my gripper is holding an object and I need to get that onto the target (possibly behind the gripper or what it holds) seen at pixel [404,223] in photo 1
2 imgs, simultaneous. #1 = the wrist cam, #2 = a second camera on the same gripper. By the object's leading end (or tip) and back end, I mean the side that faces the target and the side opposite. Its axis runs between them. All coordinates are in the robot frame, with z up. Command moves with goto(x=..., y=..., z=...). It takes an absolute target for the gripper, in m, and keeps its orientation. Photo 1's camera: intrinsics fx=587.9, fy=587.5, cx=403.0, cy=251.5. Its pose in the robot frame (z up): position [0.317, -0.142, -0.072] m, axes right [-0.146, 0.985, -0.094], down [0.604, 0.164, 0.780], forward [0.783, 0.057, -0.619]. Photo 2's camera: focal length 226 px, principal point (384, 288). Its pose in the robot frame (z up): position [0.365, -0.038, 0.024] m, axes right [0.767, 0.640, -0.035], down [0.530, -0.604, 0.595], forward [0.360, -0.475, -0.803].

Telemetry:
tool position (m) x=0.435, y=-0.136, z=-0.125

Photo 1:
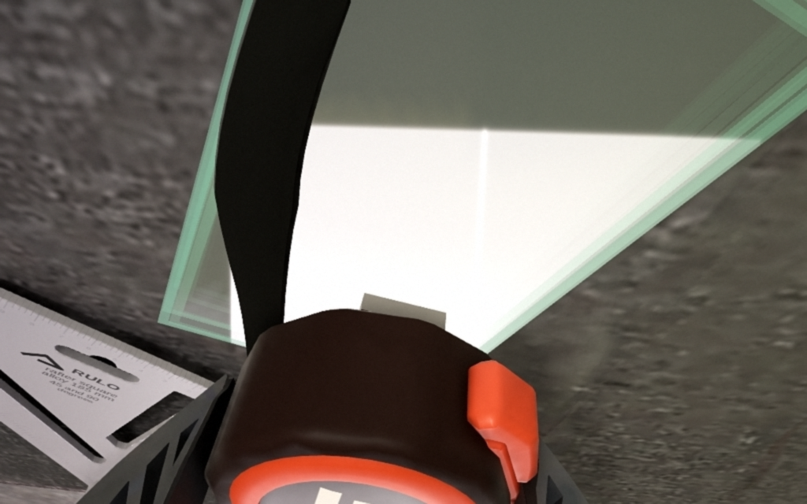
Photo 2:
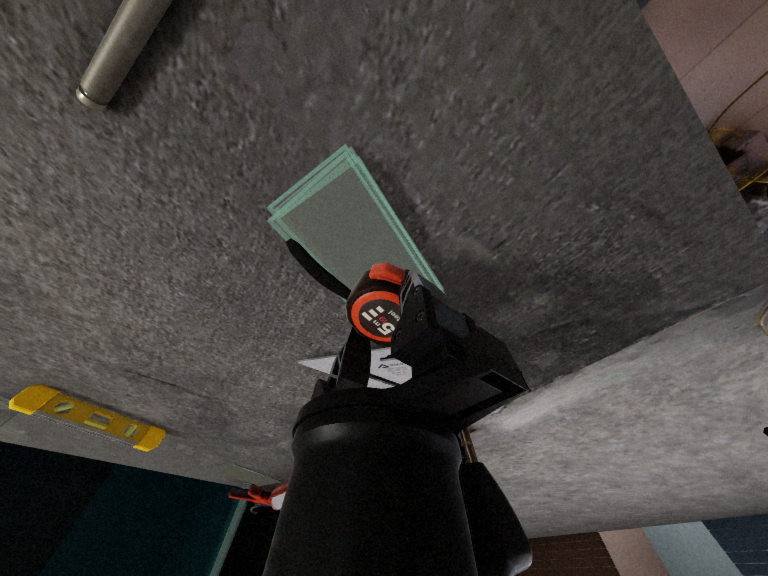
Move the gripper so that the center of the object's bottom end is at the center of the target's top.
goto(x=0.431, y=-0.123, z=-0.138)
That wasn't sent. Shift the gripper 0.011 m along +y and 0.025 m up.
goto(x=0.435, y=-0.125, z=-0.100)
